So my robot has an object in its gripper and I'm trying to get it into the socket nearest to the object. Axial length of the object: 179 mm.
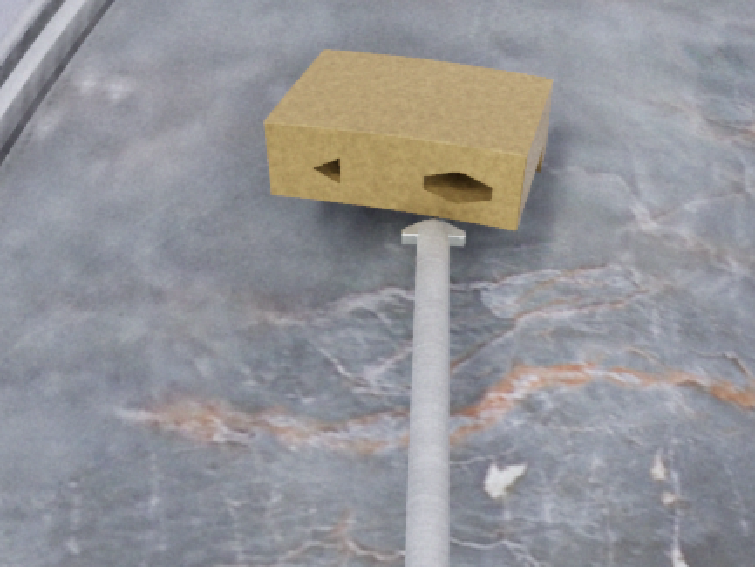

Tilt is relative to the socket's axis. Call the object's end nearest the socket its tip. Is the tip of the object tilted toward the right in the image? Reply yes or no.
no

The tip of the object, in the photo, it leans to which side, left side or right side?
left

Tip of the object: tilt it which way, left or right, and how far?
12° to the right

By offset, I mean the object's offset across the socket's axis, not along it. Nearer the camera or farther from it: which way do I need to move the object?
Nearer the camera.

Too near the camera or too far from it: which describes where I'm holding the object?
Too far from it.

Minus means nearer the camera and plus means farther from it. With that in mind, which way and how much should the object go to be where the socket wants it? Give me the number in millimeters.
-10.0 mm

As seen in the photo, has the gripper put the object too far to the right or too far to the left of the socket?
It has put it too far to the left.

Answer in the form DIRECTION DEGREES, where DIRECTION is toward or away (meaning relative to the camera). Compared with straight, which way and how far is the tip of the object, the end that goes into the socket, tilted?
away 4

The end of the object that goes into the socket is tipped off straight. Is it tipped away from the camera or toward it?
away

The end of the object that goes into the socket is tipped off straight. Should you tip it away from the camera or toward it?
toward
